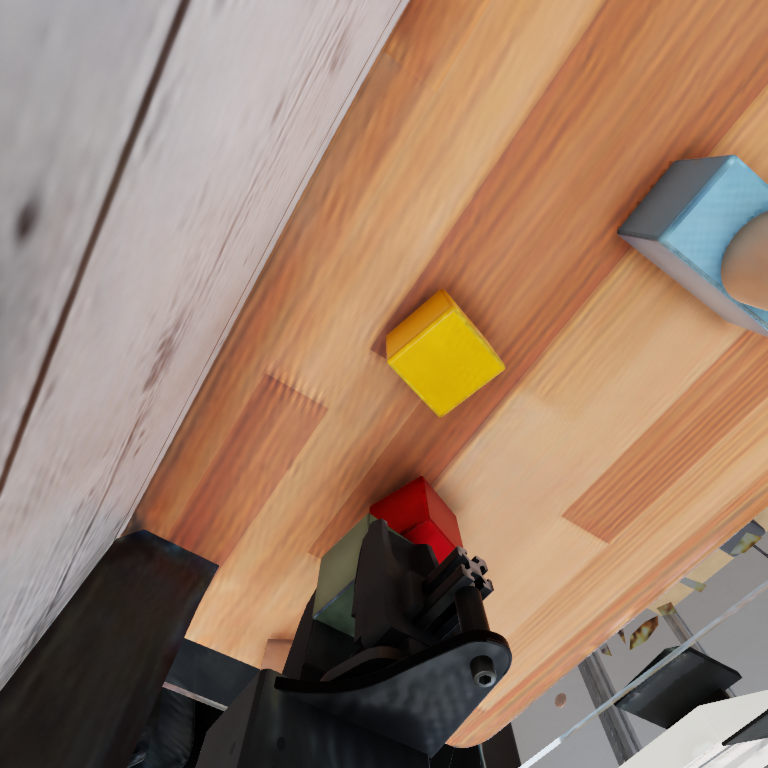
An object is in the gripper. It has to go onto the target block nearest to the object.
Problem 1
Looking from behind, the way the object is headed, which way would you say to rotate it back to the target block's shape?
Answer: Clockwise.

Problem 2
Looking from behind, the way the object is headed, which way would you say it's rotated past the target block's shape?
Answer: Counterclockwise.

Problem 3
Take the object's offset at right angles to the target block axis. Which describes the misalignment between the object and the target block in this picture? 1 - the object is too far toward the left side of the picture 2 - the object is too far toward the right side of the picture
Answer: 1

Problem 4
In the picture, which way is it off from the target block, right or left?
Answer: left

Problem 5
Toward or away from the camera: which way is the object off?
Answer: Toward the camera

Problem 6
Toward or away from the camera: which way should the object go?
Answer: Away from the camera
